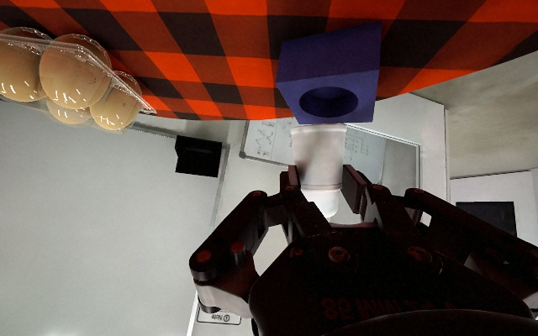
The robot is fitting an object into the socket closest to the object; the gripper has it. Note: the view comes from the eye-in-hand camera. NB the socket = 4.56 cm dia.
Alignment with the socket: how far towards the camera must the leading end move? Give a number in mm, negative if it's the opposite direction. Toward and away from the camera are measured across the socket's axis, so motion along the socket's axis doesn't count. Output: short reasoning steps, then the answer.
Leading end at [317, 127], socket at [327, 104]
Gap along the axis ≈ 19.4 mm
Pushed straight in, it lands at [320, 105]
Its miss has a component of 1.6 px further from the camera
Scale that way ≈ 0.66 px/mm
Offset = 1.6 / 0.66 = 2.4 mm
=> 2.4
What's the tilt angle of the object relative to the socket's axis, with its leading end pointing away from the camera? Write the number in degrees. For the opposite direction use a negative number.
-19
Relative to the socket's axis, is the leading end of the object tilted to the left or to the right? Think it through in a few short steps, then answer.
Leading end at [317, 127]
50 mm back along its center line: [318, 189]
If it were straight, that would be at [310, 189]
The difference has a component of 7.7 px to the right
At about 1.31 px/mm, that's 7.7 / 1.31 = 5.9 mm
Its back end leans asin(5.9 / 50) = 7° that way, so its leading end points to the left
=> left
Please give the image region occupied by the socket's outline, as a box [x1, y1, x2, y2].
[299, 86, 358, 117]
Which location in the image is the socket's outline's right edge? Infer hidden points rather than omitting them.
[357, 105]
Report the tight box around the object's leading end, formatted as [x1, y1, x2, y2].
[290, 123, 346, 130]
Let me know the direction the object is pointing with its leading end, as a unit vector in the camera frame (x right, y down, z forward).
[-0.03, -1.00, -0.08]
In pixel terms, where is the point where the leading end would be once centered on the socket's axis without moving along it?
[325, 126]
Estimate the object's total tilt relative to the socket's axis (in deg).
20
